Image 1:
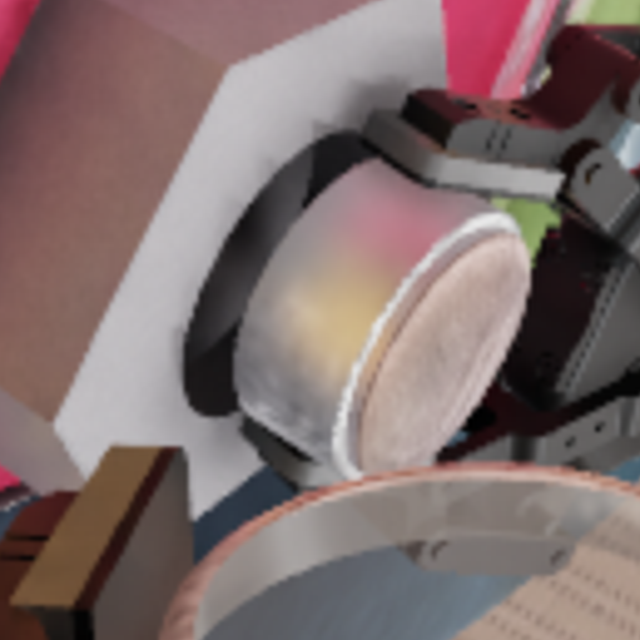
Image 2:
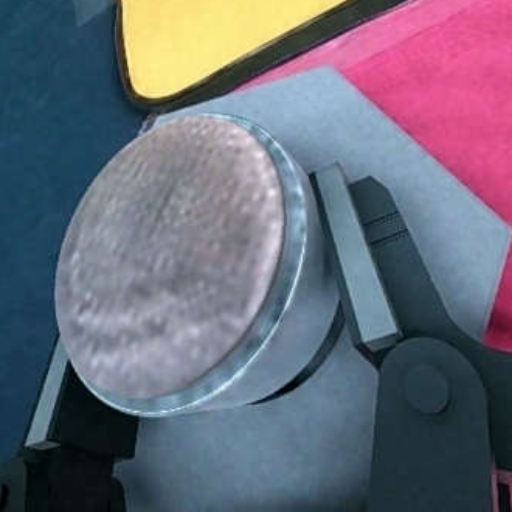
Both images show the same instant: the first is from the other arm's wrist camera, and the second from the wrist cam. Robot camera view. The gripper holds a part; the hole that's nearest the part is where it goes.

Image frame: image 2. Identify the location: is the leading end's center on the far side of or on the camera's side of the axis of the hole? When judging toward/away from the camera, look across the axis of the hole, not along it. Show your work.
Image 2: leading end at (228, 263), hole at (238, 265)
Image 1: leading end at (333, 289), hole at (285, 276)
Let g be the gap along the axis, d the offset away from image 2's camera, and s the offset downward in image 2
s ≈ 0.2 mm
In image 2 it looks 2.4 mm out along the axis: 0.48 g + 0.88 d = 2.4
In image 1 it looks 9.3 mm out along the axis: 0.92 g - 0.07 d + 0.39 s = 9.3
Solving: g = 9.8 mm, d = -2.6 mm
Answer: Camera's side

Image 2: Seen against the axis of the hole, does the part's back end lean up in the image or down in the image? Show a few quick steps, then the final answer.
Leading end at (228, 263)
20 mm back along its center line: (181, 242)
If it were straight, that would be at (181, 250)
The difference has a component of 7.4 px up in the image
At about 5.09 px/mm, that's 7.4 / 5.09 = 1.5 mm
Its back end leans asin(1.5 / 20) = 4° that way, so its leading end points down in the image
Answer: Up

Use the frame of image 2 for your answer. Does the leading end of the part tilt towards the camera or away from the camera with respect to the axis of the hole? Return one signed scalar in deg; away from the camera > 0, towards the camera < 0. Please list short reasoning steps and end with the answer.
Leading end at (228, 263)
20 mm back along its center line: (181, 242)
If it were straight, that would be at (181, 250)
The difference has a component of 2.9 px away from the camera
At about 3.85 px/mm, that's 2.9 / 3.85 = 0.8 mm
Its back end leans asin(0.8 / 20) = 2° that way, so its leading end points towards the camera
Answer: -2
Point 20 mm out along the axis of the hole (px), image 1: (368, 325)
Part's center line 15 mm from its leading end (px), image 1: (394, 327)
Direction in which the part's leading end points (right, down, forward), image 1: [-0.81, -0.43, 0.39]
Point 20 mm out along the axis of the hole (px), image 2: (197, 253)
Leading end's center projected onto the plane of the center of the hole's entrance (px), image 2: (246, 268)
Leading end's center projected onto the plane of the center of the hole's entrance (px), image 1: (293, 266)

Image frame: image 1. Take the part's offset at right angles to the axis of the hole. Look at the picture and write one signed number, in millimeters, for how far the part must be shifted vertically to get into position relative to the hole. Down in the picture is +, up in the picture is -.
+2.6 mm

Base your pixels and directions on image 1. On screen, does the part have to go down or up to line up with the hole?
Down

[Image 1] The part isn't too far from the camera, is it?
Yes, it is.

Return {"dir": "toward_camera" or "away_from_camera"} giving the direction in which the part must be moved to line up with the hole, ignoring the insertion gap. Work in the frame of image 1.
{"dir": "toward_camera"}
